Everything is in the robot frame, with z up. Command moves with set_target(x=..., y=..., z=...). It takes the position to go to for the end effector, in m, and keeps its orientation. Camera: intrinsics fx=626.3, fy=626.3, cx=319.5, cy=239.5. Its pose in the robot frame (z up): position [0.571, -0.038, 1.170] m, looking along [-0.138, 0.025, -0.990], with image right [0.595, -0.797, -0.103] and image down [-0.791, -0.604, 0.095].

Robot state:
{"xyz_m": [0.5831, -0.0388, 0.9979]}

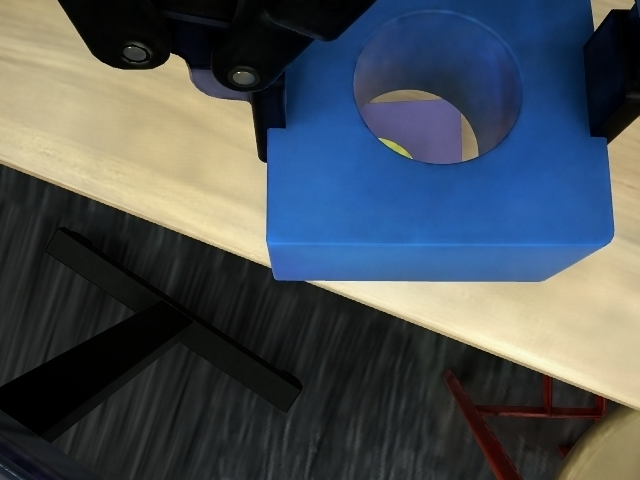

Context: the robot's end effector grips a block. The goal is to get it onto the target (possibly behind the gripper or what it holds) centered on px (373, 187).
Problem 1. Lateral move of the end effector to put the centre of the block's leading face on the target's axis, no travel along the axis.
set_target(x=0.5673, y=-0.0365, z=0.9979)
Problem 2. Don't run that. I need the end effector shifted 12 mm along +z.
set_target(x=0.5831, y=-0.0388, z=1.0099)
